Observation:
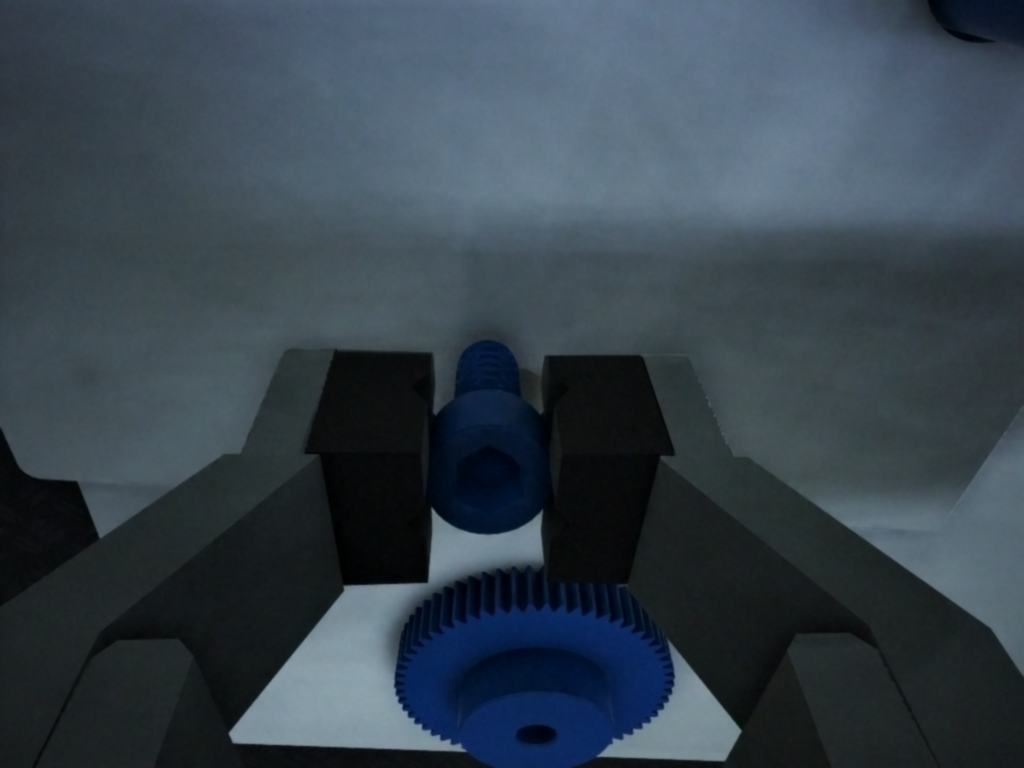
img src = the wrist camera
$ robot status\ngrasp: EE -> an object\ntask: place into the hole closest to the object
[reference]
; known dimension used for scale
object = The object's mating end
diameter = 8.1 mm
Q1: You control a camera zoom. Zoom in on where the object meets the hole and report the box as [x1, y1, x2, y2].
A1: [310, 140, 700, 530]
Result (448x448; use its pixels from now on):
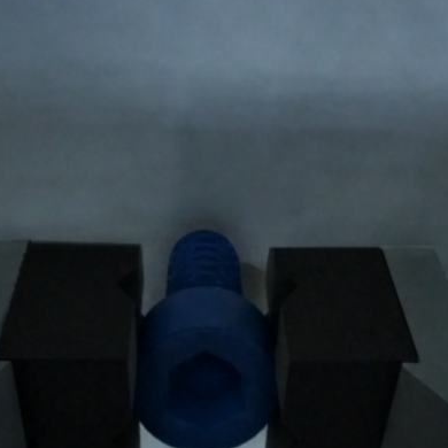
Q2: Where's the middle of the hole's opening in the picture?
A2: (236, 292)
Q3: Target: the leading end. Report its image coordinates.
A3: (204, 262)
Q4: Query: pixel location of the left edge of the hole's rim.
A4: (200, 292)
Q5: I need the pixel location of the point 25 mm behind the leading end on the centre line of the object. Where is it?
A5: (205, 376)
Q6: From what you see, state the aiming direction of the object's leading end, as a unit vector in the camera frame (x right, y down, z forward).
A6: [-0.04, -0.41, 0.91]
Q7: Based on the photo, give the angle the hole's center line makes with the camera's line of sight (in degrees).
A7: 36 degrees
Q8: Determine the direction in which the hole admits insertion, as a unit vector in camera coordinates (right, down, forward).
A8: [-0.01, -0.58, 0.81]
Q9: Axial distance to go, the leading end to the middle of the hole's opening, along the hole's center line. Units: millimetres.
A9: 3.9 mm
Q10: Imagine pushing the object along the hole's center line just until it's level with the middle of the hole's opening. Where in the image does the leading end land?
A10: (204, 244)
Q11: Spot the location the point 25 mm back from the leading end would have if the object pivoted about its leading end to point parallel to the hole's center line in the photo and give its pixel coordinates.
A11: (198, 419)
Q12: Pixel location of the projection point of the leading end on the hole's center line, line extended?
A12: (236, 311)
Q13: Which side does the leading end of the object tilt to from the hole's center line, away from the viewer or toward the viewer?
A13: away
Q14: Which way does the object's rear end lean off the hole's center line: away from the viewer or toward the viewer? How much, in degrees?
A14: toward, 11 degrees
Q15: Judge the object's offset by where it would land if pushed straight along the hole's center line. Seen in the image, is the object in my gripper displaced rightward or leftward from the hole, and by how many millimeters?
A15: Leftward, 3.9 mm
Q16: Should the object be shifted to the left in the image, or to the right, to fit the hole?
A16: It should be shifted to the right.
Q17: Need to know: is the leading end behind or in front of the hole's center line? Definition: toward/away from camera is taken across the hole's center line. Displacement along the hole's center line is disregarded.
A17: in front
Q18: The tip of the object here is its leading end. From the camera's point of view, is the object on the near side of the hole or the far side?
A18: The near side.
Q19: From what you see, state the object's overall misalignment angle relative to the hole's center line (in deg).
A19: 11 degrees
